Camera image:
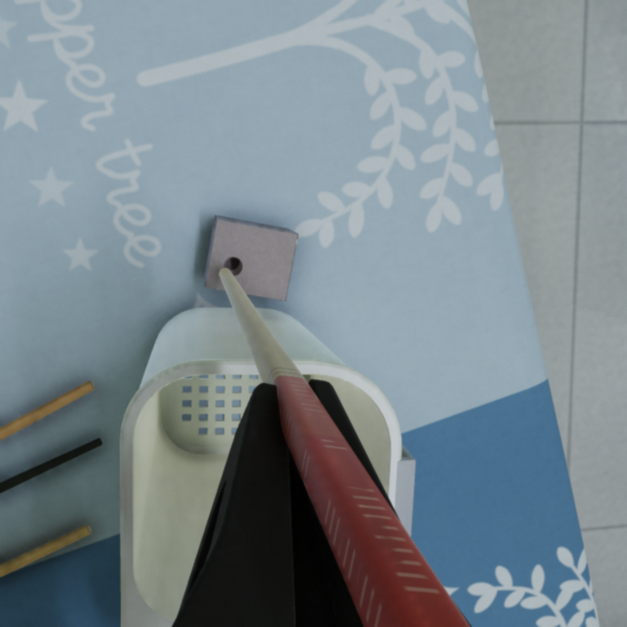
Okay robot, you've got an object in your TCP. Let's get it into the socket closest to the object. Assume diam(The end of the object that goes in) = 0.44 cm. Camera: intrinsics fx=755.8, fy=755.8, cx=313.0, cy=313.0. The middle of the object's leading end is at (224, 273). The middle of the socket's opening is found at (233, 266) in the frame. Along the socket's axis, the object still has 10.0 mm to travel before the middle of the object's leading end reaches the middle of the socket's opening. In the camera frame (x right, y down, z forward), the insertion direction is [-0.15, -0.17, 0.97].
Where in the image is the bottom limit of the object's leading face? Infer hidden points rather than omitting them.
(225, 279)
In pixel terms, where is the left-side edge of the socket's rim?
(223, 266)
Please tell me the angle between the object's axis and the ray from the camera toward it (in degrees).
8 degrees
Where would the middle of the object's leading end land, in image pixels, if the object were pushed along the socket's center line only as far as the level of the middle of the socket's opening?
(223, 270)
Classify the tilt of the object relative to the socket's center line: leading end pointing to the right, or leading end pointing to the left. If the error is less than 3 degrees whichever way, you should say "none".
none
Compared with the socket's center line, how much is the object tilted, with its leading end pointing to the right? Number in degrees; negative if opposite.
-2
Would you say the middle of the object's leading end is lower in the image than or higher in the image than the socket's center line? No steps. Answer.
Lower
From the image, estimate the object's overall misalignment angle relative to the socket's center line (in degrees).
2 degrees
